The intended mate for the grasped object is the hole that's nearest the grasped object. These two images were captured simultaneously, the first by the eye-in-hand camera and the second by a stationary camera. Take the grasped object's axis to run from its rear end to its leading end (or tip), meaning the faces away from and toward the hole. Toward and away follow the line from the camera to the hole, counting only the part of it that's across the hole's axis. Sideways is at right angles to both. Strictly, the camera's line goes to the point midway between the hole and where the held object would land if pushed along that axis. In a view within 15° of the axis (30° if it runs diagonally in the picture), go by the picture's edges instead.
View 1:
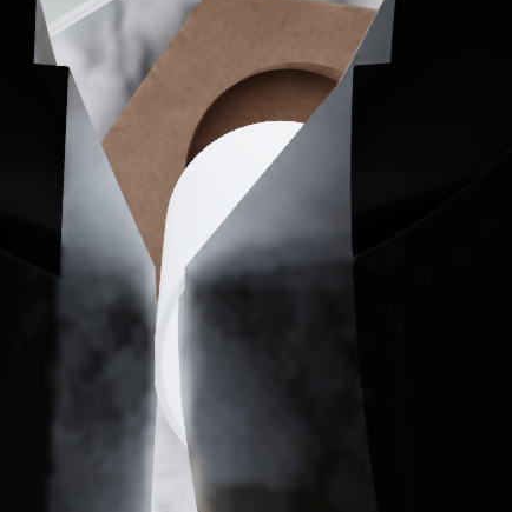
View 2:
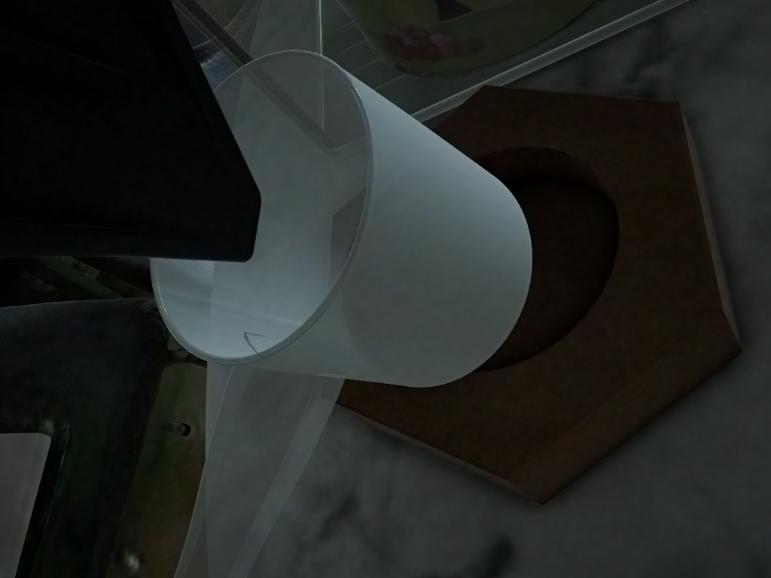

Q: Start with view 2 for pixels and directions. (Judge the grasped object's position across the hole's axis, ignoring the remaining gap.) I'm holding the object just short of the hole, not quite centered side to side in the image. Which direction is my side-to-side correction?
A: Rightward.
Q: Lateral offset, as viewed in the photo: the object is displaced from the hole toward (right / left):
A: Left
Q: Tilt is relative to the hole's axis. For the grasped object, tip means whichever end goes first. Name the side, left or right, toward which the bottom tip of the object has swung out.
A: right
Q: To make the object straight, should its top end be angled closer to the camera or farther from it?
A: It should be angled farther from the camera.
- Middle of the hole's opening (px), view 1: [300, 178]
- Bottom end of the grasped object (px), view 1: [274, 225]
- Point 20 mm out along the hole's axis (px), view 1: [324, 184]
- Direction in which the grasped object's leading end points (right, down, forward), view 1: [-0.12, -0.37, 0.92]
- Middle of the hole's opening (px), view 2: [492, 253]
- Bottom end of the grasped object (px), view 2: [432, 274]
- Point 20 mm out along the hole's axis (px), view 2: [446, 199]
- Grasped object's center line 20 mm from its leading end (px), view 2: [368, 249]
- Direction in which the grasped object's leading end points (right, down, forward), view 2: [0.59, 0.20, 0.78]
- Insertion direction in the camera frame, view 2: [0.50, 0.44, 0.74]
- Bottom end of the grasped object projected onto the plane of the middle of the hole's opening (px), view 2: [446, 288]
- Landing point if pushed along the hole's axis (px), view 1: [269, 221]
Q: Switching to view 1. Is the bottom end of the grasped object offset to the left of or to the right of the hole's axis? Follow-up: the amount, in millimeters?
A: 6.7 mm left
